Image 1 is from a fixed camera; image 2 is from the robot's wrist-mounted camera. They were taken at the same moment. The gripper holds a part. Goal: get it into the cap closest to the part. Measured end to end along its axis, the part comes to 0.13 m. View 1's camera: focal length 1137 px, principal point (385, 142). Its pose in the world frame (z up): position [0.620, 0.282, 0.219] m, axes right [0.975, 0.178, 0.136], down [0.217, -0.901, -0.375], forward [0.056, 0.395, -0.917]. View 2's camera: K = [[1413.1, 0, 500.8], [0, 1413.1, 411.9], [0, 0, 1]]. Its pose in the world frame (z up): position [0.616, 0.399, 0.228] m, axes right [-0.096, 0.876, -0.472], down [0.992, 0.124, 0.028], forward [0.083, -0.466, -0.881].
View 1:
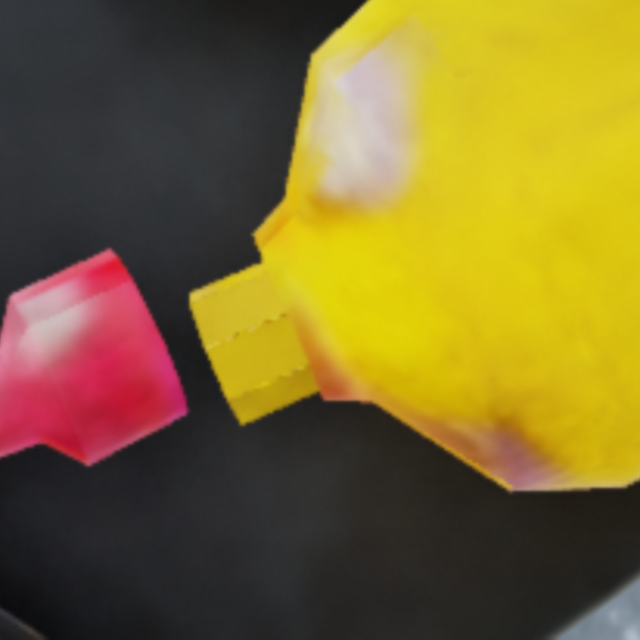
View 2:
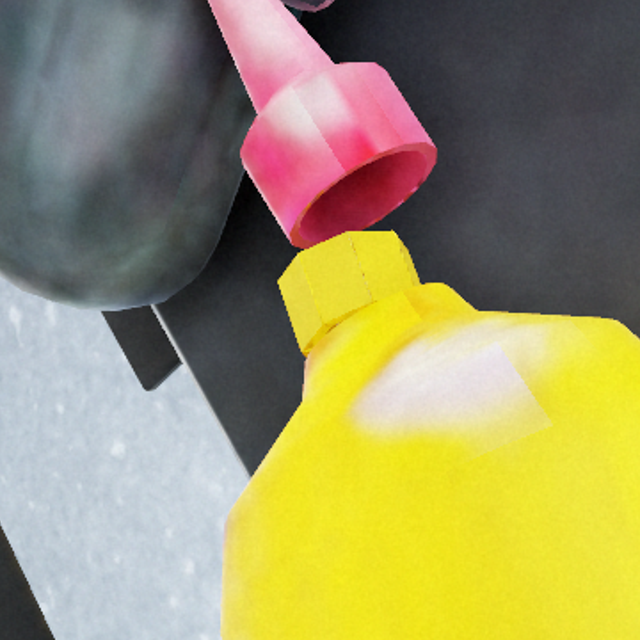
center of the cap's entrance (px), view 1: (145, 332)
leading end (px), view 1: (215, 358)
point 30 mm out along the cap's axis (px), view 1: (381, 223)
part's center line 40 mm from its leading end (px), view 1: (547, 212)
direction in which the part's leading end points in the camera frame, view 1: [-0.91, 0.38, -0.13]
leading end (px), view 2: (343, 265)
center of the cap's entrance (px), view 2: (363, 196)
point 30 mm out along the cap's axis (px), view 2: (500, 419)
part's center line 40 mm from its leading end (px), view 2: (460, 591)
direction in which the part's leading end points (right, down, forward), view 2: [-0.34, -0.88, 0.33]
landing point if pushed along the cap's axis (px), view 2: (320, 227)
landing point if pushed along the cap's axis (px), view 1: (169, 380)

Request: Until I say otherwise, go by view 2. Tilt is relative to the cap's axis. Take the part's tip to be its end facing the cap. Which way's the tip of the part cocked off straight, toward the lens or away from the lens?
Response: Away

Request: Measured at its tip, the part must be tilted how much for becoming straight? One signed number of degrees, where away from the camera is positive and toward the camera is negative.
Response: -10.1°

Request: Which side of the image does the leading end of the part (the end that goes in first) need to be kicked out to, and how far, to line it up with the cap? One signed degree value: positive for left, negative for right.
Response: 10.1°

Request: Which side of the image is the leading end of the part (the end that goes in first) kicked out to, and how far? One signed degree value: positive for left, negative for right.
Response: -10.1°

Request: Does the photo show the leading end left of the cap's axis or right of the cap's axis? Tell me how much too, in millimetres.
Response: left, 6.0 mm

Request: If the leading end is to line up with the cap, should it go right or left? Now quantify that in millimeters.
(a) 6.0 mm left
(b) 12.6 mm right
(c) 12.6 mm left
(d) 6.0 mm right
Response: d

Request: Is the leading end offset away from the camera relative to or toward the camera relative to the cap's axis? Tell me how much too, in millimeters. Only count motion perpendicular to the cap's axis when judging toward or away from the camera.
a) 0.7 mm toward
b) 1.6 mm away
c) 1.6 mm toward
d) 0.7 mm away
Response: b
